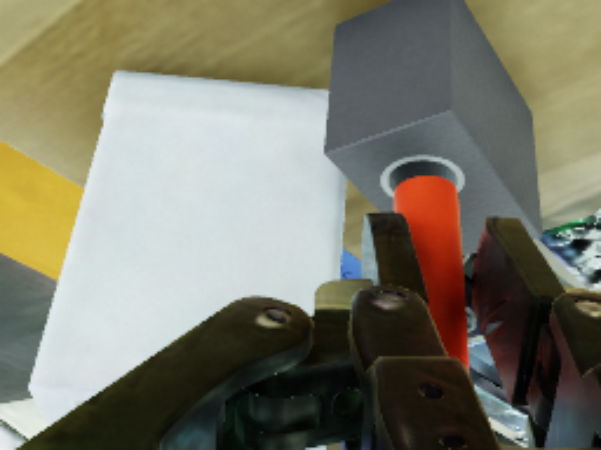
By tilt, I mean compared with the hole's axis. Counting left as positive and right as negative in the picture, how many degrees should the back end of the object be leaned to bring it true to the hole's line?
2.7°
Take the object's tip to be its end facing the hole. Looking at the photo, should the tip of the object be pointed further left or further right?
It should be pointed further right.
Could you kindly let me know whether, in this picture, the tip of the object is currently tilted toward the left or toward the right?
The tip is tilted toward the left.
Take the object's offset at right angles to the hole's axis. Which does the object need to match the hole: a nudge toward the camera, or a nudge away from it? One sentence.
It needs a nudge away from the camera.
